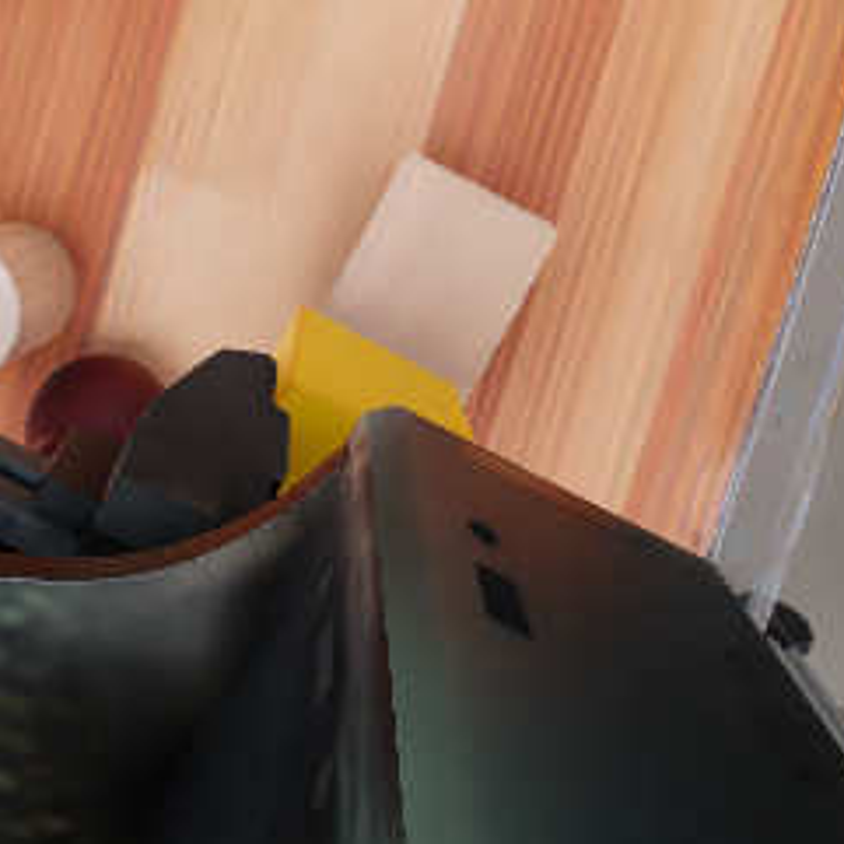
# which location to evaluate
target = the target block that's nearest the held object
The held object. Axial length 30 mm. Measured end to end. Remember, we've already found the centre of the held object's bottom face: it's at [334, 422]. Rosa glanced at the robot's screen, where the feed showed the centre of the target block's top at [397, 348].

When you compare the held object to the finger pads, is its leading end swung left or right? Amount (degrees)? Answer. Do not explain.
0°

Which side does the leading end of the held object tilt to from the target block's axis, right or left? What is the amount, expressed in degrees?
8° left

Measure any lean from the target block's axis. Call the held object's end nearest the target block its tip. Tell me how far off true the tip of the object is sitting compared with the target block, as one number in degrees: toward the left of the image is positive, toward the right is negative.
8°

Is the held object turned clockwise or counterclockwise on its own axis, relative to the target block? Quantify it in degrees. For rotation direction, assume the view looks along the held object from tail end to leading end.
1° clockwise

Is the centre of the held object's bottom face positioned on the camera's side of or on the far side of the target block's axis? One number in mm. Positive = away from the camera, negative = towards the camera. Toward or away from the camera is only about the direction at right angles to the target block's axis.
10.4

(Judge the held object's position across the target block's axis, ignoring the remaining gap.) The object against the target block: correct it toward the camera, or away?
toward the camera

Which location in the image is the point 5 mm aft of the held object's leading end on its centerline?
[335, 436]

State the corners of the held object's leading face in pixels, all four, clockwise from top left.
[300, 302], [458, 385], [368, 538], [214, 458]

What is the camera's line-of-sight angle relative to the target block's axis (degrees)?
14

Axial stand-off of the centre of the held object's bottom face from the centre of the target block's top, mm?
Unclear from nearly end-on: roughly 10 to 27 mm. A look from the side would settle it.

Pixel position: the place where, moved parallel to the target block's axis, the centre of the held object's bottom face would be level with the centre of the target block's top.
[344, 394]

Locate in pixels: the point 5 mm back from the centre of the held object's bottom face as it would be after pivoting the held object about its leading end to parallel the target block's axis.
[331, 432]
